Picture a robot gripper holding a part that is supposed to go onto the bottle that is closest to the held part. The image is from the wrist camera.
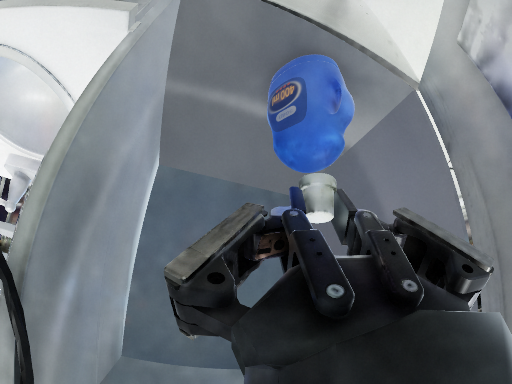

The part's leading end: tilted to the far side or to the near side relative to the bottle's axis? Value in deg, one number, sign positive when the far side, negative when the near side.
-1
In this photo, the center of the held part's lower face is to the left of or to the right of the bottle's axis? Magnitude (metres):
right, 0.0017 m
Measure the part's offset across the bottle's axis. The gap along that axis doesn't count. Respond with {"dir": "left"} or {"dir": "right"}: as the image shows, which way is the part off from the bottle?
{"dir": "right"}
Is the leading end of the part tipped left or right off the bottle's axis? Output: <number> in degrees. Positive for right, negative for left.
1
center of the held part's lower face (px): [317, 182]
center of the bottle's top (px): [313, 167]
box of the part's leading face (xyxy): [297, 172, 336, 191]
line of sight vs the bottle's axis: 57 degrees
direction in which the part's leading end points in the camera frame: [0.07, -0.89, 0.45]
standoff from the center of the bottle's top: 0.0148 m
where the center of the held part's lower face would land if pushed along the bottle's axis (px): [315, 163]
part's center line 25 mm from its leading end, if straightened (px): [319, 218]
